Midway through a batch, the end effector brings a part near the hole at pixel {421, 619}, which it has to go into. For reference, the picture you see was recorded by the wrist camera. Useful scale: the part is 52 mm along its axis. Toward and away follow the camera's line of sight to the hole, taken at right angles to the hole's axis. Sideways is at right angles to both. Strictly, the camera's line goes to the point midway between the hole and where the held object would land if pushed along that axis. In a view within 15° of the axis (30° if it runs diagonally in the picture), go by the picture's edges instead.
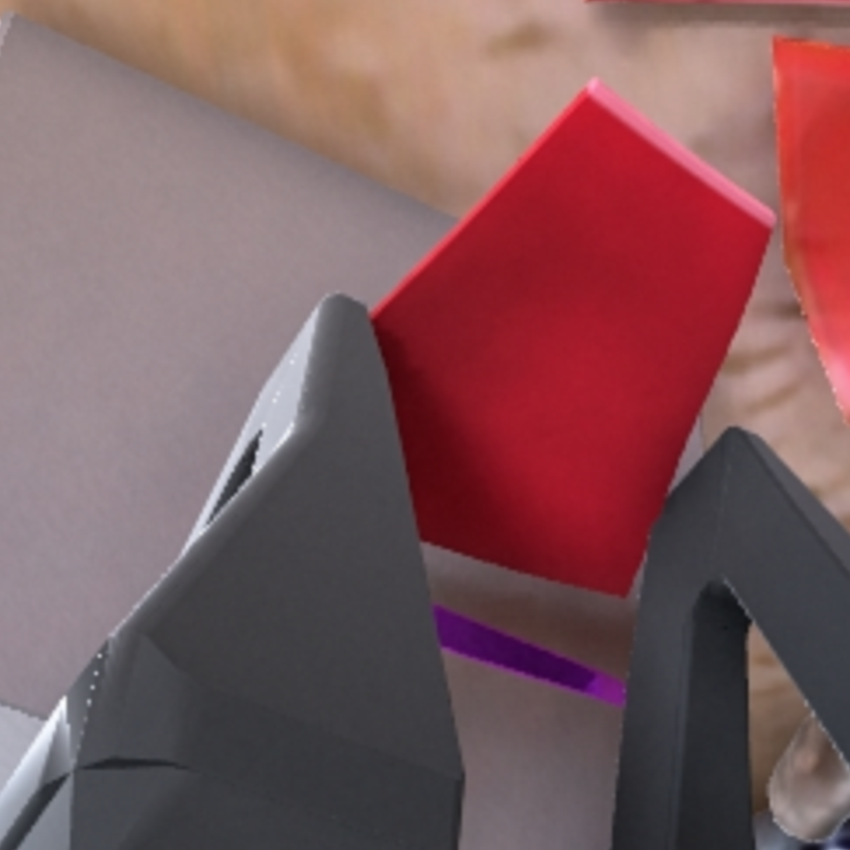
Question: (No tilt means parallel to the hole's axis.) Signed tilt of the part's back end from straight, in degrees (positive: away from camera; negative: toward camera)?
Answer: +2.9°
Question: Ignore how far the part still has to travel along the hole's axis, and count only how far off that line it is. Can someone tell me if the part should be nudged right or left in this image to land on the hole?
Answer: It should be nudged right.
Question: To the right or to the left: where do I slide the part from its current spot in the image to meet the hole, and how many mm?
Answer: To the right, 4.8 mm
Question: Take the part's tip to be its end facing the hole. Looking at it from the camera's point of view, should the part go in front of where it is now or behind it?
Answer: behind
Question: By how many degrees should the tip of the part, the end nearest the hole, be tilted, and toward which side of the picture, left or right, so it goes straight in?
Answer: 8.2° to the left
